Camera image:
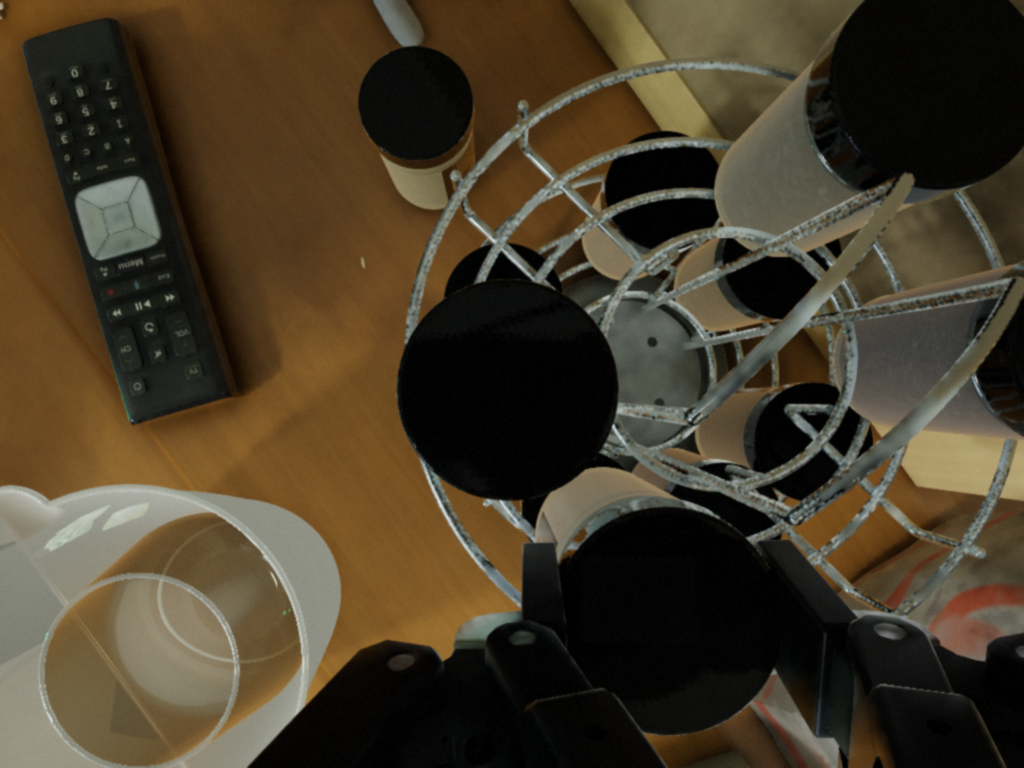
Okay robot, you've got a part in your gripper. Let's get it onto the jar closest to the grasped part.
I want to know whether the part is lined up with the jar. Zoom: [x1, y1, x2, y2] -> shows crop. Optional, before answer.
[530, 410, 850, 730]
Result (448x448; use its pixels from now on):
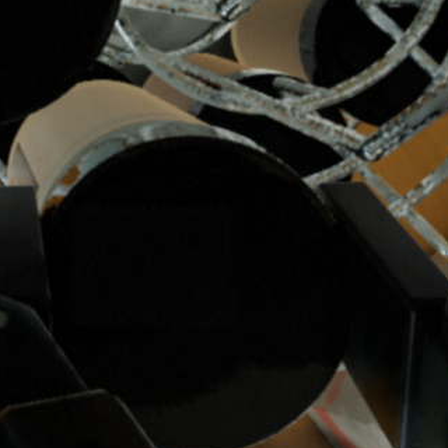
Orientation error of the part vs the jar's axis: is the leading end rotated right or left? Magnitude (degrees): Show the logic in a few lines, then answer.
Leading end at [179, 271]
10 mm back along its center line: [190, 291]
If it were straight, that would be at [194, 290]
The difference has a component of 4.2 px left
At about 7.01 px/mm, that's 4.2 / 7.01 = 0.6 mm
Its tail end leans asin(0.6 / 10) = 3° that way, so its leading end points right
Final answer: right, 3°
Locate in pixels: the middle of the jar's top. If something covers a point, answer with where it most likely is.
[165, 254]
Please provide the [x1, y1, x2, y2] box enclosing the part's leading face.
[29, 121, 330, 420]
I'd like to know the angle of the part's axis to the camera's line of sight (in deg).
18°
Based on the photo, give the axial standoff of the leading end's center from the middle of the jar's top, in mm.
8.3 mm
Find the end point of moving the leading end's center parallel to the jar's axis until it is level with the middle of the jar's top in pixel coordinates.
[167, 256]
